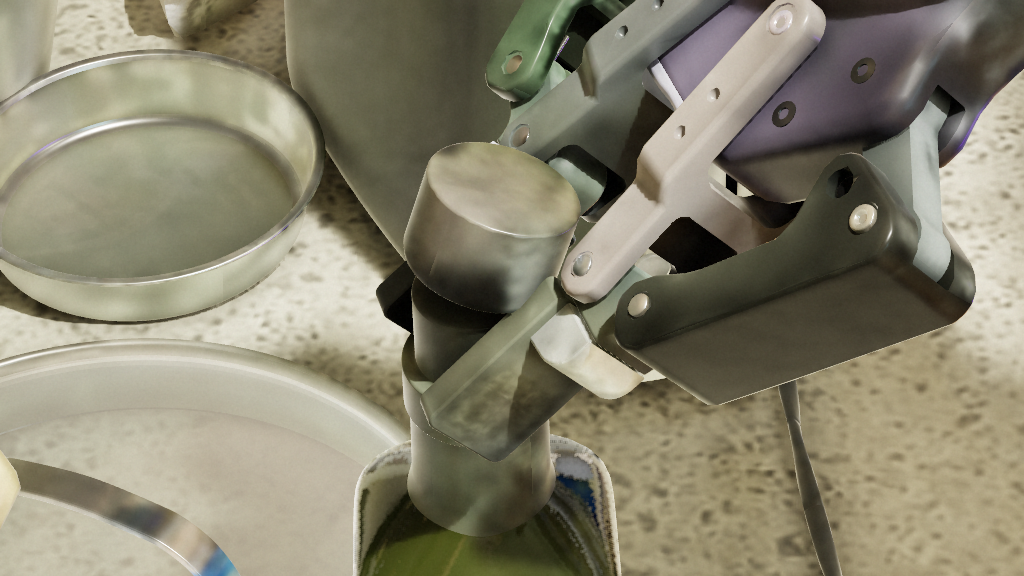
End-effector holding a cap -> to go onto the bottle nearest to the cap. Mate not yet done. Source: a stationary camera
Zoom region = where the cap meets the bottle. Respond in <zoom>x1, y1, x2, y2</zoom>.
<zoom>380, 140, 610, 370</zoom>
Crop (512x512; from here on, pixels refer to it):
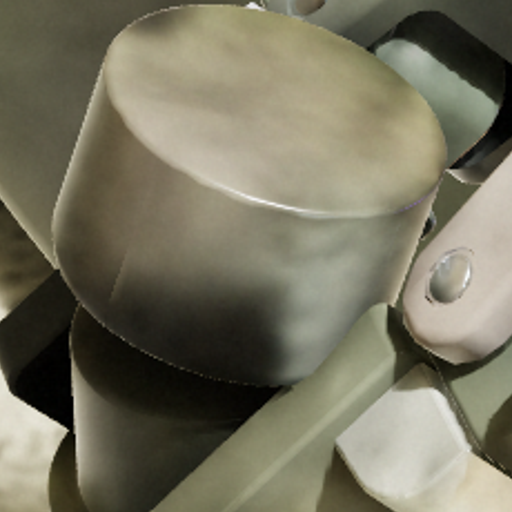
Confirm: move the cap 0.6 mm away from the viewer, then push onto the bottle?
Not yet. Tilt the cap's tail end 18° to the left and 6° toward the viewer, pivoting on its lower end. Then make that move, and guide it straight on.
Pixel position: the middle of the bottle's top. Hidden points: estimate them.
(211, 327)
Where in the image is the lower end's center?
(215, 282)
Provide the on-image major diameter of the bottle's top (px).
285
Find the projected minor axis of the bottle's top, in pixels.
190
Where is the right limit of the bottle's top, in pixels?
(354, 322)
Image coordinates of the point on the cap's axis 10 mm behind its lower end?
(248, 190)
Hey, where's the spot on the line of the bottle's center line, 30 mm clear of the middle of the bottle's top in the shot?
(201, 59)
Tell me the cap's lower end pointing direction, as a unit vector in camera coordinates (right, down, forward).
[-0.29, 0.78, 0.55]
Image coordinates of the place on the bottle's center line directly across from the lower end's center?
(209, 278)
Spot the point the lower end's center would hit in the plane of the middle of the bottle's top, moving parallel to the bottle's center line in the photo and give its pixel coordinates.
(217, 331)
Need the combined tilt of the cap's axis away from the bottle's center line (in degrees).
19
